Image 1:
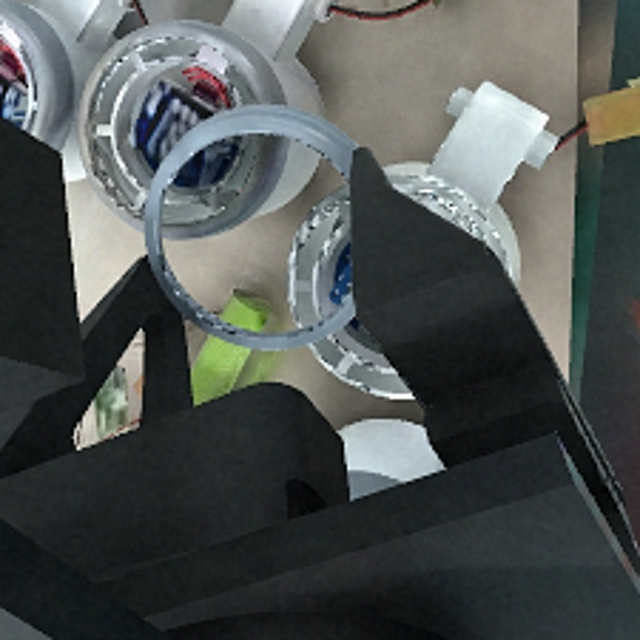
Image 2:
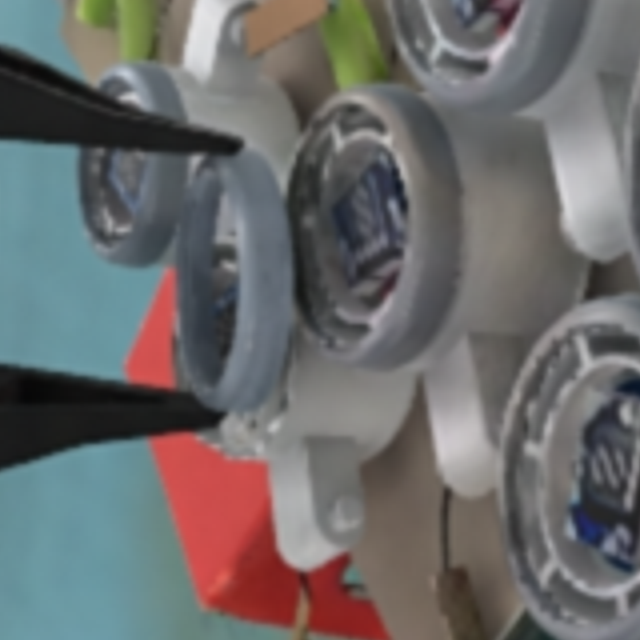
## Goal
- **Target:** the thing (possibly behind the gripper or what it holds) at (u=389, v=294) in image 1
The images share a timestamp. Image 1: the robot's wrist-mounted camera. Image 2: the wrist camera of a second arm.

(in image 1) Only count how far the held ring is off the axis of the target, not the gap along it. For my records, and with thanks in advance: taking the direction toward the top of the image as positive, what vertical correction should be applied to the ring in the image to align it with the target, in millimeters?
-16.9 mm
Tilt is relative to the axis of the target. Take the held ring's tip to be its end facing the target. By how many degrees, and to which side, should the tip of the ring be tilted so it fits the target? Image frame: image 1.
9° to the right
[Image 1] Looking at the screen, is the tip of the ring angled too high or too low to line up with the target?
Too high
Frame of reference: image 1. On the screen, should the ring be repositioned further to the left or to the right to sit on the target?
It should be repositioned further to the right.
